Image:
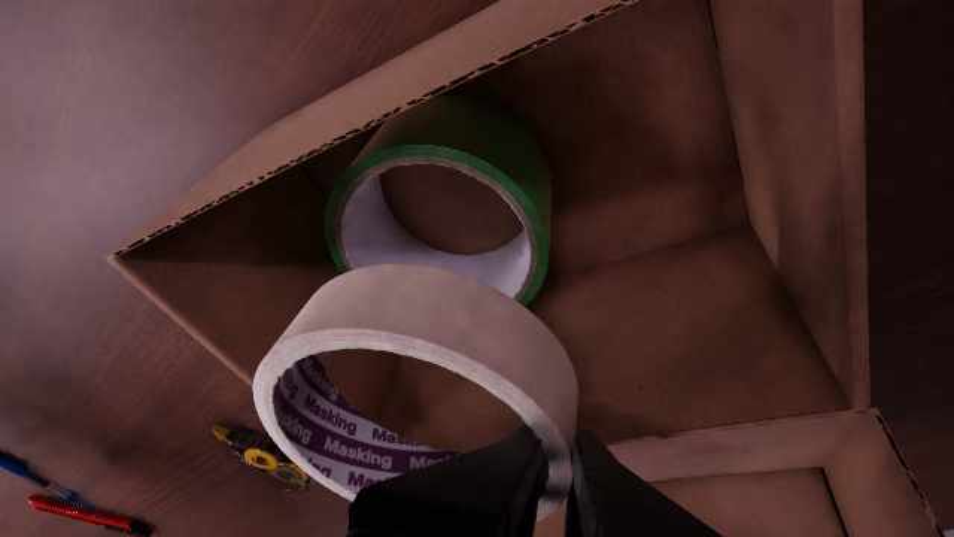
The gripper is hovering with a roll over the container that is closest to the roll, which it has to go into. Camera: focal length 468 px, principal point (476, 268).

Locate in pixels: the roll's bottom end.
(432, 379)
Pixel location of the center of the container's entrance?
(477, 330)
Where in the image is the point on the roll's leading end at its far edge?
(417, 452)
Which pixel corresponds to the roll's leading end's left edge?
(299, 337)
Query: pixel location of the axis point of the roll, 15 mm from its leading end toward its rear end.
(417, 418)
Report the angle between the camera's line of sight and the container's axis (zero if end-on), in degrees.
47
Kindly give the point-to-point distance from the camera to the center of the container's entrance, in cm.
13.9 cm
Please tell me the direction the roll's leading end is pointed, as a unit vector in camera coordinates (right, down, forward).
[0.22, -0.59, 0.78]
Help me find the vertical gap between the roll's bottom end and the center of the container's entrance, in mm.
4.5
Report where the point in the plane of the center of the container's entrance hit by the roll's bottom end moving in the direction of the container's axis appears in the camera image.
(435, 367)
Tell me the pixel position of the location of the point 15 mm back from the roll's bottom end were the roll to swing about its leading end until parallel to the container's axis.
(421, 420)
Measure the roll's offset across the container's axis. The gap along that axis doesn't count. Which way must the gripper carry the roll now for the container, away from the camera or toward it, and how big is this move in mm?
Toward the camera, 21.7 mm.
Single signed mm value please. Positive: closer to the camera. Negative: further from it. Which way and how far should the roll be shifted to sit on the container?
21.7
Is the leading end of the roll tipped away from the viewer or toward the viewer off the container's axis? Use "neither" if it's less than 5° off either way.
neither
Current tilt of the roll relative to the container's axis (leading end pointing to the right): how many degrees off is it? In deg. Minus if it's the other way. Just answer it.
5
